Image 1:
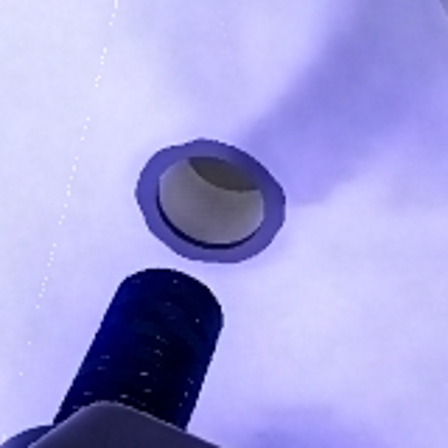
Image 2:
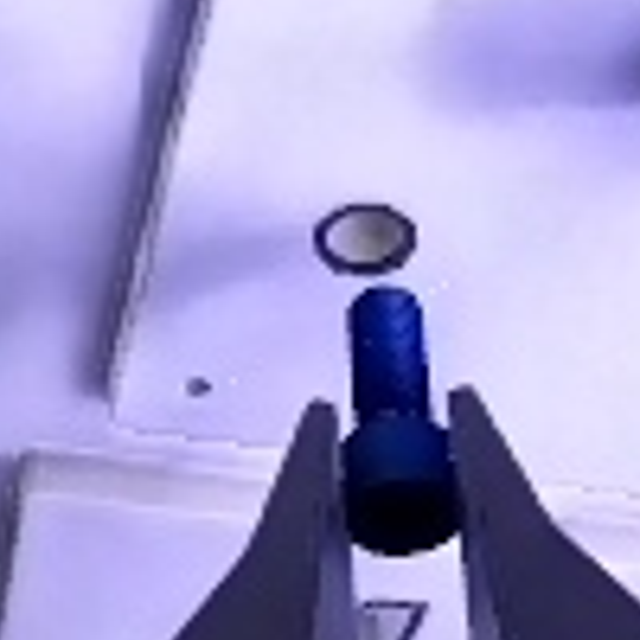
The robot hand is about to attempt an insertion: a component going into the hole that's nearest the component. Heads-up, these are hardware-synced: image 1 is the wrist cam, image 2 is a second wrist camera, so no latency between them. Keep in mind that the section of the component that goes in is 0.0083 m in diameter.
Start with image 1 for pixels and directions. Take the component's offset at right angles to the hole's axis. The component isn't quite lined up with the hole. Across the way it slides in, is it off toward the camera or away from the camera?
away
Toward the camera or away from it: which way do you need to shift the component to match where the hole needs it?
Toward
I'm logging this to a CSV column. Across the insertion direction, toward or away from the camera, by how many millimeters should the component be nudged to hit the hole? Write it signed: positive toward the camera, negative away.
1.7
